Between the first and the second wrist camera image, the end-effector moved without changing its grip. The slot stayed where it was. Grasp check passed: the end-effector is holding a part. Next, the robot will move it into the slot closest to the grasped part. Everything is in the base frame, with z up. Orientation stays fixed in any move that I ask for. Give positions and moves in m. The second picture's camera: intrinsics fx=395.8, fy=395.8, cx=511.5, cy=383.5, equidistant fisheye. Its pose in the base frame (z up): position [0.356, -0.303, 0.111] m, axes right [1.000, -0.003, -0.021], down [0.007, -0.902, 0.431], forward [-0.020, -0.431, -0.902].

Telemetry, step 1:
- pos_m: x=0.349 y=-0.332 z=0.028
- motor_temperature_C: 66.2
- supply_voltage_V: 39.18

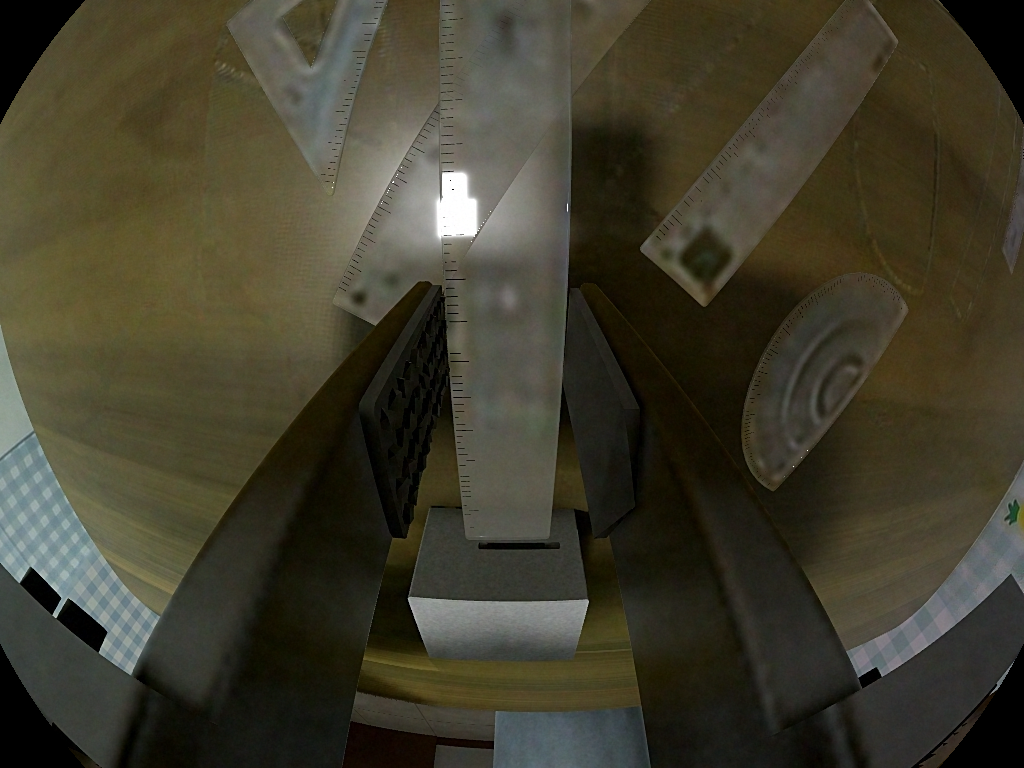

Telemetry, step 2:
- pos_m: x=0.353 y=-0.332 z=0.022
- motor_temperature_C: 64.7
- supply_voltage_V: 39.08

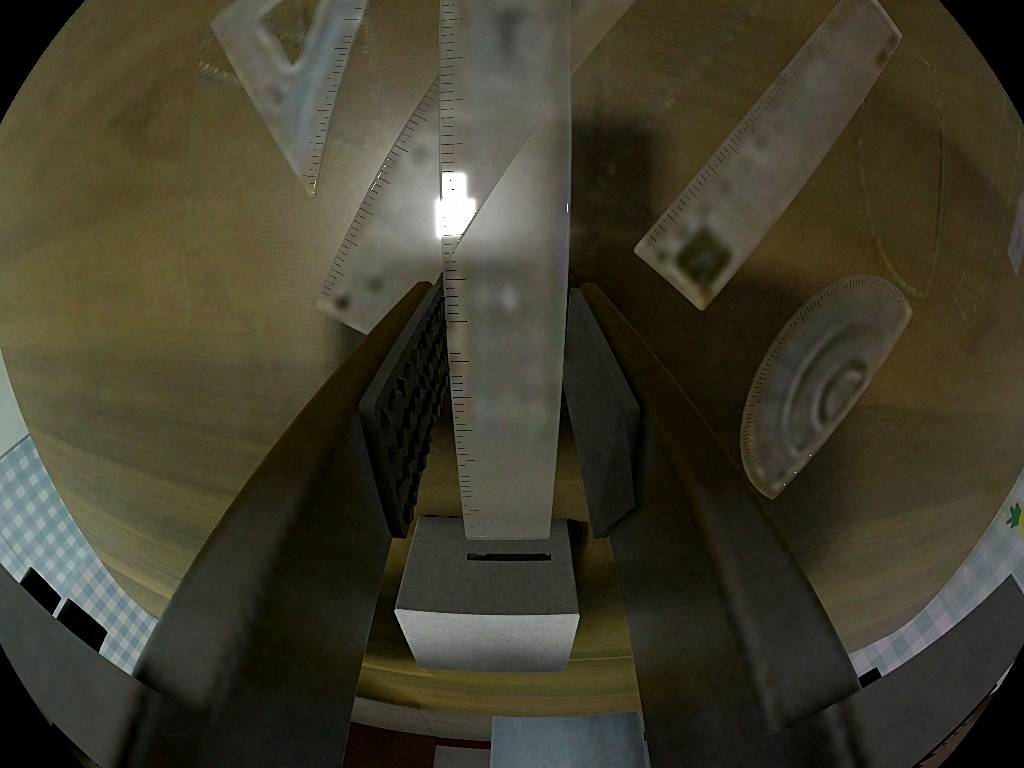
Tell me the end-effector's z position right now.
0.022 m

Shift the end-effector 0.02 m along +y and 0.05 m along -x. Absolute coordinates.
x=0.303 y=-0.312 z=0.022

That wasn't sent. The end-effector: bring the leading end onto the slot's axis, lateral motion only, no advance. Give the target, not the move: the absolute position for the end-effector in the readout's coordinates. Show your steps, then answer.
Now at x=0.353 y=-0.332 z=0.022
Move by x=0.001 y=0.000 z=0.000
x: 0.353 + 0.001 = 0.354
y: -0.332 + 0.000 = -0.332
z: 0.022 + 0.000 = 0.022
Final answer: x=0.354 y=-0.332 z=0.022

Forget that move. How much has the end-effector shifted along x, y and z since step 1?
x=0.004 y=0.000 z=-0.006
